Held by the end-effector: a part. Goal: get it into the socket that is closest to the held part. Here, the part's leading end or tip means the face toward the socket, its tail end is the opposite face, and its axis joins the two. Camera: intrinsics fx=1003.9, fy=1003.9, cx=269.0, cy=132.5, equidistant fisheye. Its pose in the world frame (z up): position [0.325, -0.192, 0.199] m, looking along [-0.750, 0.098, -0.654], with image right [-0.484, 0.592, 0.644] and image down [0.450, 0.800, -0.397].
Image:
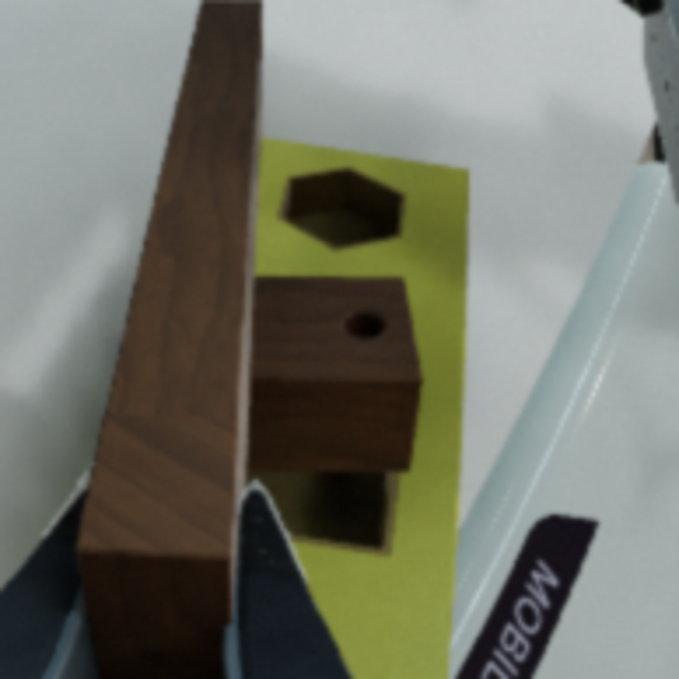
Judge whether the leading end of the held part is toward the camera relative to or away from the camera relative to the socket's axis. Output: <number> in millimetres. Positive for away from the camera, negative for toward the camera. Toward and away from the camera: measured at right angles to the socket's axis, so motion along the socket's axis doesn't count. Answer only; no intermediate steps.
2.3
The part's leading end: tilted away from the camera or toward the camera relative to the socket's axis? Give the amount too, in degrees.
8 deg toward
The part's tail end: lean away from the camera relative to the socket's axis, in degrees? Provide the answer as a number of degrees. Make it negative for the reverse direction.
8
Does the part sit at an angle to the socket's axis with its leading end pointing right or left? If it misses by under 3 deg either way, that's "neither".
Right
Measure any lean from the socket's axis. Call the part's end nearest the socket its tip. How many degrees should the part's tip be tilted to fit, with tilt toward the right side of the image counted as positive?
-4°
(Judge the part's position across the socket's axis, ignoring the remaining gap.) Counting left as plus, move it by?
1.5 mm
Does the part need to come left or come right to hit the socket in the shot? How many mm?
Left, 1.5 mm
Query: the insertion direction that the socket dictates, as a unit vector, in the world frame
[0.00, 0.68, -0.74]
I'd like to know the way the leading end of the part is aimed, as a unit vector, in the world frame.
[0.09, 0.76, -0.65]
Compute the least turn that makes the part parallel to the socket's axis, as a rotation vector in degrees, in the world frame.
[-7, 4, 4]
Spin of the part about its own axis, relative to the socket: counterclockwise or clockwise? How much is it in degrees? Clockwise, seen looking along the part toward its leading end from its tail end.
9 deg counterclockwise
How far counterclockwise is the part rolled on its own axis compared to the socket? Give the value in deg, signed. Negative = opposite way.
9
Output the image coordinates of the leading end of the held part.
[309, 416]
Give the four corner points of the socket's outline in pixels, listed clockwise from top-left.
[215, 383], [398, 414], [383, 549], [177, 512]
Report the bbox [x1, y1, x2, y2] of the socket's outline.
[177, 383, 398, 549]
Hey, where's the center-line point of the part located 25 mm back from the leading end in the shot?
[315, 297]
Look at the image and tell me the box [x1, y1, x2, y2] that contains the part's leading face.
[211, 364, 410, 472]
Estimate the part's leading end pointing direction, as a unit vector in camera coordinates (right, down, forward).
[-0.01, 0.90, 0.43]
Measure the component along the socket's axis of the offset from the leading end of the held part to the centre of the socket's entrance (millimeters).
10.6
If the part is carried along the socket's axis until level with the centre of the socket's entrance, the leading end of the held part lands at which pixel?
[303, 454]
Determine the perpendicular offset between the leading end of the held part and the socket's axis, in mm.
2.7
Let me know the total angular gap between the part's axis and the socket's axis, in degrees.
9
